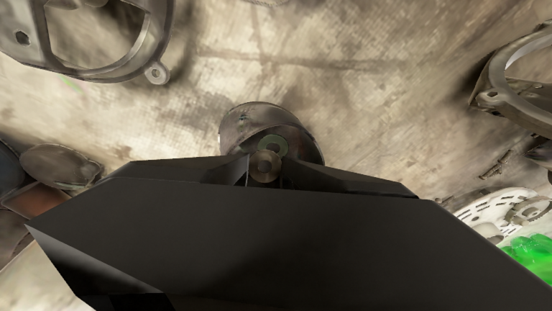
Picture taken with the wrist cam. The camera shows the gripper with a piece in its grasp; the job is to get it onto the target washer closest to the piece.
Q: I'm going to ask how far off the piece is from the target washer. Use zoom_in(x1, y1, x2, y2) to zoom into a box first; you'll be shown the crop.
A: zoom_in(200, 110, 300, 210)
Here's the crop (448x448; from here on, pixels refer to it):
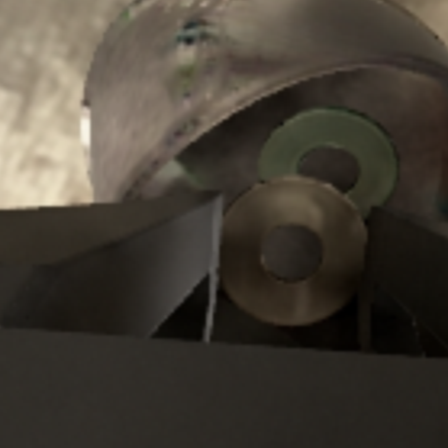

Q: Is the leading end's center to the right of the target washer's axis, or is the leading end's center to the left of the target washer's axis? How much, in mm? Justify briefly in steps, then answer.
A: Leading end at (292, 250), target washer at (329, 173)
Gap along the axis ≈ 26.6 mm
Pushed straight on, it lands at (290, 162)
Its miss has a component of 37.7 px to the left
Scale that way ≈ 5.41 px/mm
Offset = 37.7 / 5.41 = 7.0 mm
So: Left, 7.0 mm

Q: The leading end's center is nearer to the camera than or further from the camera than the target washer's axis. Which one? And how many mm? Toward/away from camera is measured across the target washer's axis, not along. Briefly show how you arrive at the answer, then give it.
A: Leading end at (292, 250), target washer at (329, 173)
Gap along the axis ≈ 26.6 mm
Pushed straight on, it lands at (290, 162)
Its miss has a component of 13.1 px nearer to the camera
Scale that way ≈ 4.64 px/mm
Offset = 13.1 / 4.64 = 2.8 mm
So: Nearer, 2.8 mm

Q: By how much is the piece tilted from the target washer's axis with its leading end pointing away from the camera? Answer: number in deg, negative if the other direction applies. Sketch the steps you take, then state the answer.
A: Leading end at (292, 250)
10 mm back along its center line: (293, 271)
If it were straight, that would be at (292, 292)
The difference has a component of 18.4 px nearer to the camera
At about 5.46 px/mm, that's 18.4 / 5.46 = 3.4 mm
Its tail end leans asin(3.4 / 10) = 20° that way, so its leading end points further from the camera
So: 20

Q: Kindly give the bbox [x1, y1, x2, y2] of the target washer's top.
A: [257, 109, 399, 230]

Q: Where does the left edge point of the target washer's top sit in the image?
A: (257, 176)

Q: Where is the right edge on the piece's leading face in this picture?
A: (368, 245)

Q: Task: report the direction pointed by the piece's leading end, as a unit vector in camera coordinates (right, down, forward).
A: [-0.08, -0.24, 0.97]

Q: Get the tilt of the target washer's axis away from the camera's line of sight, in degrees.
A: 32°

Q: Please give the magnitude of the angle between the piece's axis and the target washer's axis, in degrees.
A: 20°
